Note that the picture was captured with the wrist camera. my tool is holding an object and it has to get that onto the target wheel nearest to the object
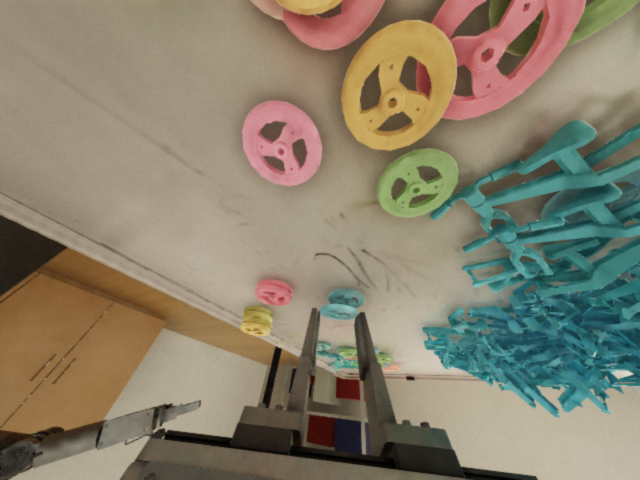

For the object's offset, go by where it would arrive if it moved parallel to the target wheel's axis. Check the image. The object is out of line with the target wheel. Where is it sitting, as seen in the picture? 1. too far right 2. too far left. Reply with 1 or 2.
2
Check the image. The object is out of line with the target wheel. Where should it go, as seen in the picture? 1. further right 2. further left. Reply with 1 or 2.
1
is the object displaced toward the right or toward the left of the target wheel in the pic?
toward the left
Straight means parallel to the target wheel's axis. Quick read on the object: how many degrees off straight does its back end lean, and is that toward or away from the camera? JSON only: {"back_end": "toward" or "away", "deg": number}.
{"back_end": "away", "deg": 6.3}
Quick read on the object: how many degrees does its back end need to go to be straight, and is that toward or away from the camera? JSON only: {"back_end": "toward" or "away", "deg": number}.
{"back_end": "toward", "deg": 6.3}
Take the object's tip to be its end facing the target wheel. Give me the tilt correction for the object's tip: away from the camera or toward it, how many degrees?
Away from the camera, 6.3°
